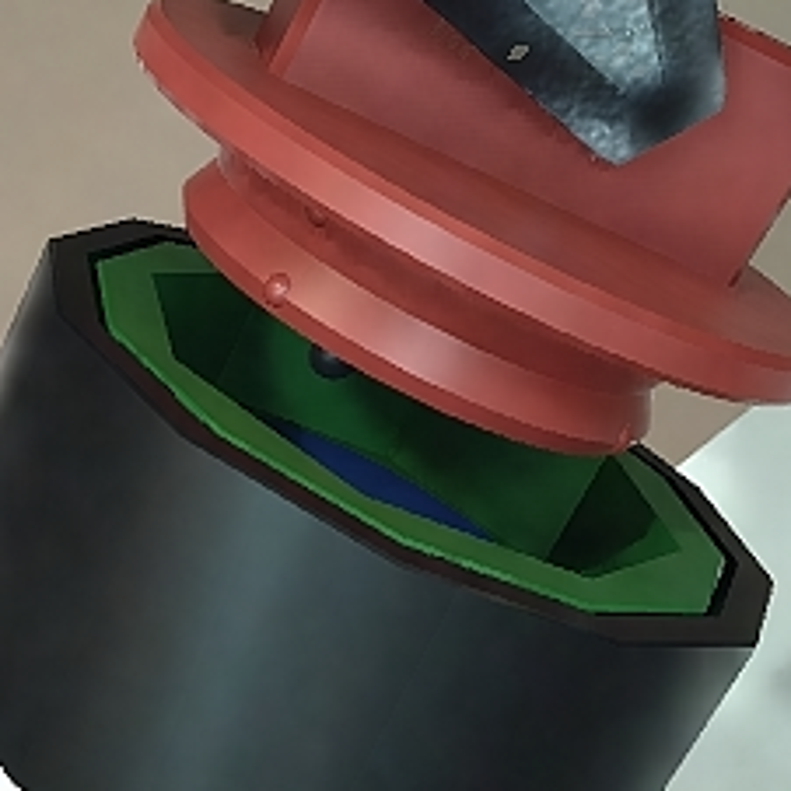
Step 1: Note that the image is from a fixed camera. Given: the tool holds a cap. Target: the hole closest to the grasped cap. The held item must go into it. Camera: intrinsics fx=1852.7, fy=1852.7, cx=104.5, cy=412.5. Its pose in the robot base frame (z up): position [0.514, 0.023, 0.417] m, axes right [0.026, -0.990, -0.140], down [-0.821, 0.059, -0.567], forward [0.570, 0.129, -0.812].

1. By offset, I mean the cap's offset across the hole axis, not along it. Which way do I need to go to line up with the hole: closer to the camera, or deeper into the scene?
Closer to the camera.
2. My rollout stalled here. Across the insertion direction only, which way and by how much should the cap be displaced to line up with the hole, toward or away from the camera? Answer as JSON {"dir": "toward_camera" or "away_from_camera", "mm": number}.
{"dir": "toward_camera", "mm": 5.1}
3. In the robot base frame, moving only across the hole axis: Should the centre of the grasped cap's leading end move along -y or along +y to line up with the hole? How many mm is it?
2.4 mm -y
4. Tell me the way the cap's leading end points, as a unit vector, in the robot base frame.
[-0.50, 0.51, -0.70]
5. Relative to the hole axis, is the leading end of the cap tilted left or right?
Left
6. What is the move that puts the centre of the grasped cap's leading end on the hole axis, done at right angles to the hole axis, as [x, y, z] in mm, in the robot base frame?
[-5.5, -2.4, 2.2]
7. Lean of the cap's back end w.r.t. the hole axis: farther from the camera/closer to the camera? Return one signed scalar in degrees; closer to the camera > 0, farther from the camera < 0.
-1
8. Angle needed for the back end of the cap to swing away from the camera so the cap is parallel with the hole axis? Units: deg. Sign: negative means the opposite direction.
-1
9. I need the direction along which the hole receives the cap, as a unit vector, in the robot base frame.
[-0.50, 0.49, -0.71]
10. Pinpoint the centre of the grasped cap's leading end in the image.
(405, 318)
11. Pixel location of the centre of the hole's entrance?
(412, 408)
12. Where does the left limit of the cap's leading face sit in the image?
(177, 194)
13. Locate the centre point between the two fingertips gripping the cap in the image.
(622, 108)
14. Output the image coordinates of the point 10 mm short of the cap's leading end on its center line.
(467, 208)
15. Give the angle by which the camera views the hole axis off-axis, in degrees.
73
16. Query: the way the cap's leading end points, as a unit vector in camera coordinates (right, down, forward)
[-0.42, 0.84, 0.35]
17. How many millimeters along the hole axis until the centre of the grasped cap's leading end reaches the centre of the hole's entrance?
4.8 mm
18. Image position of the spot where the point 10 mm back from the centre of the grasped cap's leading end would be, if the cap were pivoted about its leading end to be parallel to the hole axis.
(463, 206)
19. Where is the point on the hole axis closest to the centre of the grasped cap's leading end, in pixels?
(441, 355)
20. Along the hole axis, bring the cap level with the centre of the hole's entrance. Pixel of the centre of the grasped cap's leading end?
(378, 370)
